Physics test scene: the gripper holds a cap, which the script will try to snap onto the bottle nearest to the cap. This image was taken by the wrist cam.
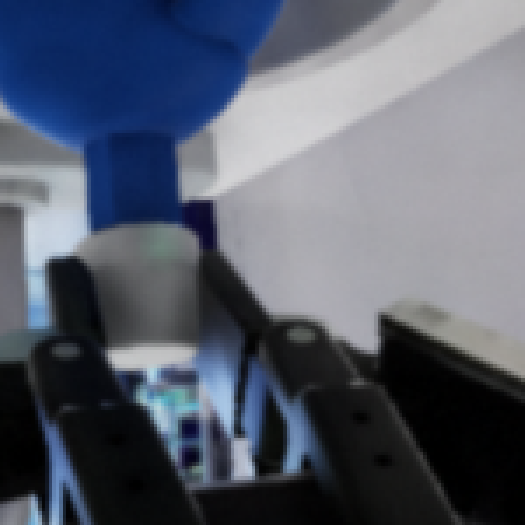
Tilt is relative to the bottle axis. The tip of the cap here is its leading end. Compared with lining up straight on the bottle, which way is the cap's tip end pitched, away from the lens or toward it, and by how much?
Away from the lens, 10°
